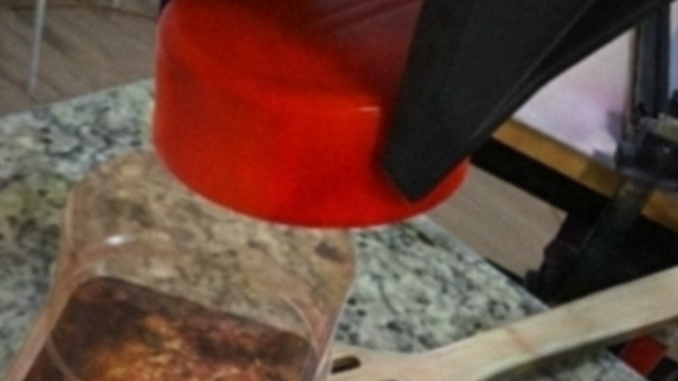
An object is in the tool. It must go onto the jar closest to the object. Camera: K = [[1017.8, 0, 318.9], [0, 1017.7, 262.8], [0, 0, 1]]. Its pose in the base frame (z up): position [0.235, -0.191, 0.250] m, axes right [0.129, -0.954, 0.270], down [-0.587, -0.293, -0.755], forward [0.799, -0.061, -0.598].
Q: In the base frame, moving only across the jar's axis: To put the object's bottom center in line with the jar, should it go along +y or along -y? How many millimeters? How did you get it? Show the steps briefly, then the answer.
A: Move right ≈ -11.6 mm, along [0.02, -1.00, 0.00]
Move to the far side ≈ -19.5 mm, along [1.00, 0.02, 0.00]
y: -11.6 × -1.0 + -19.5 × 0.02 = 11.2 mm
Final answer: 11.2 mm +y
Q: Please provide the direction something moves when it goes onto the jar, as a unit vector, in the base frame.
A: [0.00, 0.00, -1.00]
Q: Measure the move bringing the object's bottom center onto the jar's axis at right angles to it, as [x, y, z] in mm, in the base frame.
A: [-19.7, 11.3, 0.0]
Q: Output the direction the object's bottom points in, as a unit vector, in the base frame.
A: [-0.01, -0.17, -0.99]
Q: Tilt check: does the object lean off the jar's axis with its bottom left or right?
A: Right
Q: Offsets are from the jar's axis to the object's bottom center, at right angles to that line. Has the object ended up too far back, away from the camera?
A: Yes
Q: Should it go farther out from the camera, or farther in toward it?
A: Farther in toward the camera, 19.5 mm.
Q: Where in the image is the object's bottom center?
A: (311, 139)
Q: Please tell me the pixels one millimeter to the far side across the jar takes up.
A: 3.5
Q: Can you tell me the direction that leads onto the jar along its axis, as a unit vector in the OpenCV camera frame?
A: [-0.27, 0.75, 0.60]
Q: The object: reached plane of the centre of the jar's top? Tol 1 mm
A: No
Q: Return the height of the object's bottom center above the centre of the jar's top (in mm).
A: 11.3
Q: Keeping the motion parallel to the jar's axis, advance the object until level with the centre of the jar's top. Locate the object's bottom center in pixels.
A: (295, 189)
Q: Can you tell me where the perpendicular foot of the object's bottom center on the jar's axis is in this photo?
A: (230, 177)
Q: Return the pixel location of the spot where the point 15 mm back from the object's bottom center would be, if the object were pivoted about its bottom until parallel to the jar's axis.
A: (334, 67)
